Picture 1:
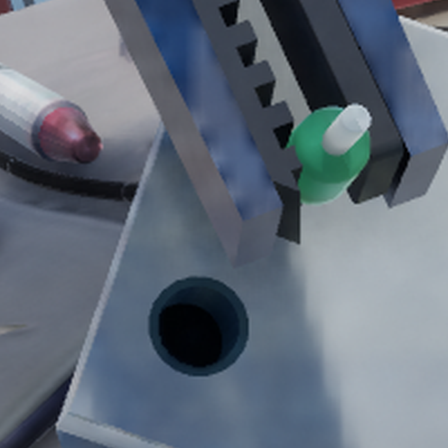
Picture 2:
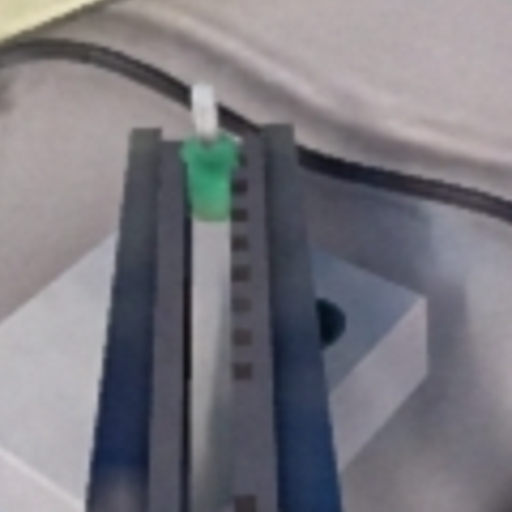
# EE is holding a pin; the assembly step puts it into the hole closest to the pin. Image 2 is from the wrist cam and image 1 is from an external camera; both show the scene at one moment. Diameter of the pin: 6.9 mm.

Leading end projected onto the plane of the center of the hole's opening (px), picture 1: (254, 232)
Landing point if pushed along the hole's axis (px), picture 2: (237, 368)
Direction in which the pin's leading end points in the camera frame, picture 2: [0.10, 0.84, 0.53]
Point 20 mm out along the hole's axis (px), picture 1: (234, 289)
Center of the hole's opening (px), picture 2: (306, 323)
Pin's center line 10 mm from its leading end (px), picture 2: (207, 137)
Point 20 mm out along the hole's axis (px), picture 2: (294, 204)
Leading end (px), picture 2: (215, 207)
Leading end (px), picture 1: (312, 168)
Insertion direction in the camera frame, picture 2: [0.13, 0.83, 0.54]

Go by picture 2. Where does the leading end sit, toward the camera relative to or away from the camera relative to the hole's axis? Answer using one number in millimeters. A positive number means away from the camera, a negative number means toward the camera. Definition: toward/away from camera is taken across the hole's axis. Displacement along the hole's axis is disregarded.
-7

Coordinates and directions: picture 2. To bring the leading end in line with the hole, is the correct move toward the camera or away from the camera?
Away
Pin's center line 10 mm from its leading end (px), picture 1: (337, 139)
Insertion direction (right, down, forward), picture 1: [-0.05, 0.12, 0.99]
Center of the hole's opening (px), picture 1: (198, 326)
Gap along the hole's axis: 26 mm
